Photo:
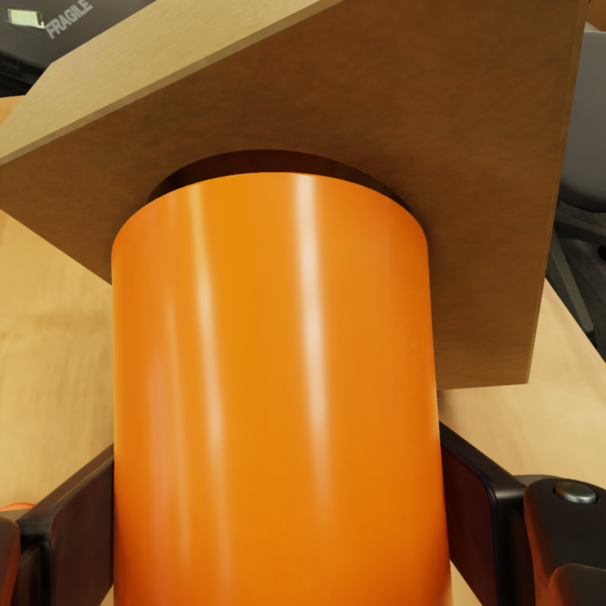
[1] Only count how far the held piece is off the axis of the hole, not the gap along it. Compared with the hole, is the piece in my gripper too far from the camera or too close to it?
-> It's too close to the camera.
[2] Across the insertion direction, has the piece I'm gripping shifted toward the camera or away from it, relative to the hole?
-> It has shifted toward the camera.
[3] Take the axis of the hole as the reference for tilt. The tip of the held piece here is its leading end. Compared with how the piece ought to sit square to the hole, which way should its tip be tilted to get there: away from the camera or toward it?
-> Away from the camera
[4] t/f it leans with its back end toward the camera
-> false
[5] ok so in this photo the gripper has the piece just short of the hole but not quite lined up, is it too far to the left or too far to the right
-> too far to the left
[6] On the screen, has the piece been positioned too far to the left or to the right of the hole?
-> It has been positioned too far to the left.
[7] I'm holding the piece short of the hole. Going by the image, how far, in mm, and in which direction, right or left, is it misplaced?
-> 1.8 mm, left
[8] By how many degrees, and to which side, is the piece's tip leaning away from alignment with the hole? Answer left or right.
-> 8 degrees, left
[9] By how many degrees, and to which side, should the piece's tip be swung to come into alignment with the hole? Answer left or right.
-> 8 degrees, right
